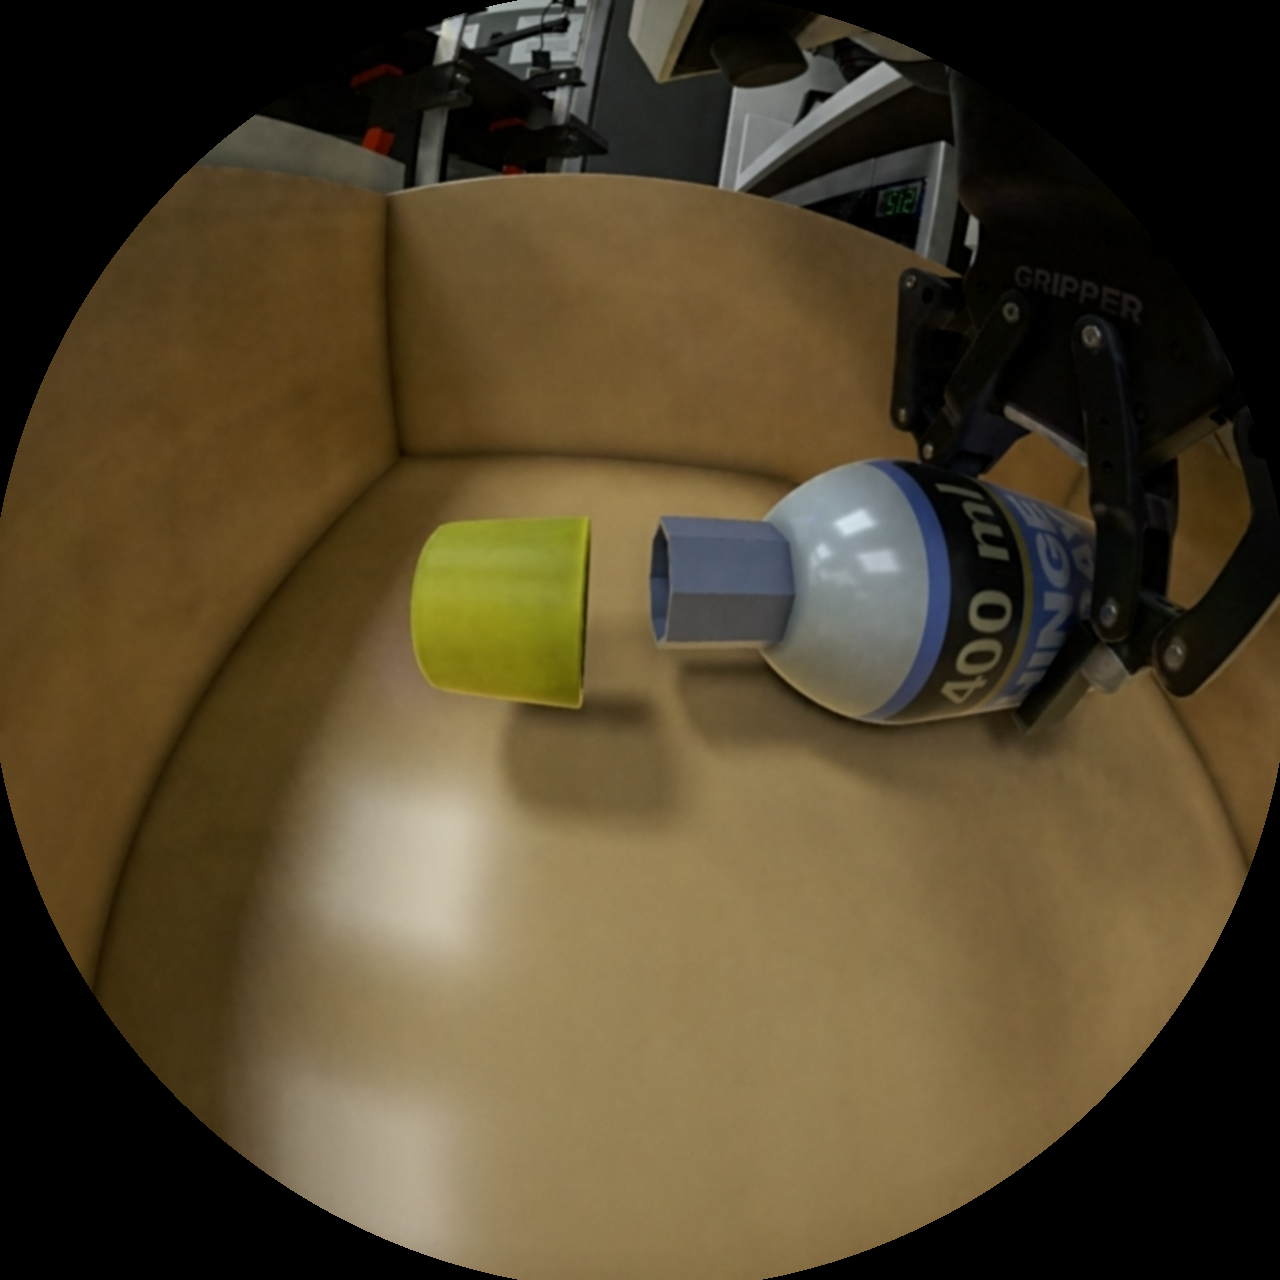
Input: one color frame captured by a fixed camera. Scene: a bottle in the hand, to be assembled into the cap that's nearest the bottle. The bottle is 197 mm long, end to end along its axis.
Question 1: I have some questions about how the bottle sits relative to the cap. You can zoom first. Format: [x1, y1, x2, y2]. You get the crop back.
[550, 330, 1130, 910]
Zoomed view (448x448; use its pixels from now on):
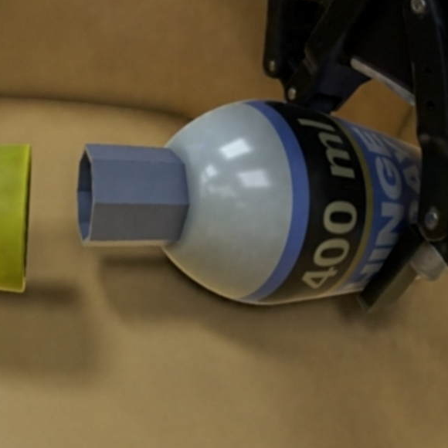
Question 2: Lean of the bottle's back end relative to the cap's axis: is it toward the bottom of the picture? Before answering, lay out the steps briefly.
Leading end at (84, 196)
50 mm back along its center line: (240, 200)
If it were straight, that would be at (242, 209)
The difference has a component of 9.1 px toward the top of the picture
At about 3.2 px/mm, that's 9.1 / 3.2 = 2.8 mm
Its back end leans asin(2.8 / 50) = 3° that way, so its leading end points toward the bottom of the picture
So: No
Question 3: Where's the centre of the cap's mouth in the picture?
(27, 218)
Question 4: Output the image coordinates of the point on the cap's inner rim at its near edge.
(25, 221)
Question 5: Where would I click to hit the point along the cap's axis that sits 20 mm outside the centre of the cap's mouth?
(112, 223)
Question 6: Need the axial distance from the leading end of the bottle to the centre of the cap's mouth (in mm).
14.5 mm
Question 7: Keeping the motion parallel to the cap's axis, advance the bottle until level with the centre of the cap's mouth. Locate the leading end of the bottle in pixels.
(30, 192)
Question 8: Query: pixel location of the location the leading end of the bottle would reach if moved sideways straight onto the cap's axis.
(90, 221)
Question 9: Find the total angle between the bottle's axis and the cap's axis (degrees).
4°
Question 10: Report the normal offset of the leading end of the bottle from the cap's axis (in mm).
14.6 mm
